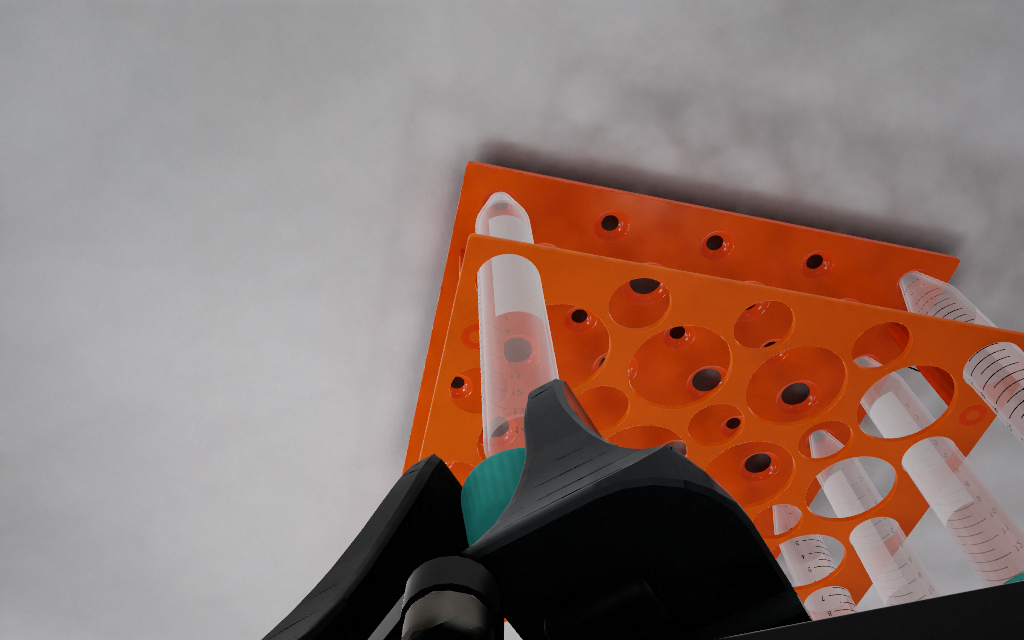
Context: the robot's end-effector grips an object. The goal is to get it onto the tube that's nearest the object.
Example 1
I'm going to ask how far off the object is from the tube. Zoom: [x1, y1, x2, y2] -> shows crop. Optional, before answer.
[400, 380, 590, 570]
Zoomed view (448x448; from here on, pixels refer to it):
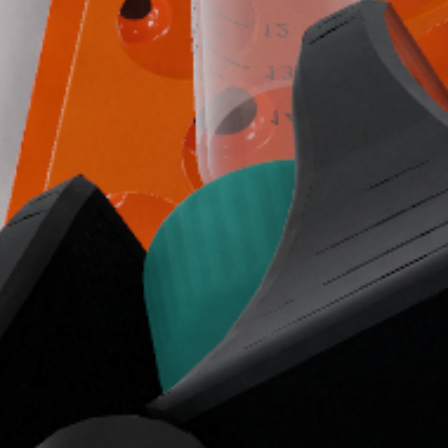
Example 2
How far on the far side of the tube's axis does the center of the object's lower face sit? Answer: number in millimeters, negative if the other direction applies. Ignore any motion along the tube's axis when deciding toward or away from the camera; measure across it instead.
-1.7
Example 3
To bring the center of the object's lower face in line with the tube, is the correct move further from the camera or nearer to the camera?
further
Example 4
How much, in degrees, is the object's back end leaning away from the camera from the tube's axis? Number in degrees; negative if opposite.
-2
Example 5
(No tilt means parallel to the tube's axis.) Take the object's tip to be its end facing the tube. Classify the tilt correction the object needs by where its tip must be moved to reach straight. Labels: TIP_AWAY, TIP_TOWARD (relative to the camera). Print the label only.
TIP_TOWARD
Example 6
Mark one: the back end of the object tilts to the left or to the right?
right
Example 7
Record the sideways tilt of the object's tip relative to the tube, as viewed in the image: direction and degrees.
Left, 5°
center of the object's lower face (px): [283, 264]
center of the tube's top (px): [299, 155]
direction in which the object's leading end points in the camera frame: [-0.13, -0.52, 0.85]
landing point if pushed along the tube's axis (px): [273, 142]
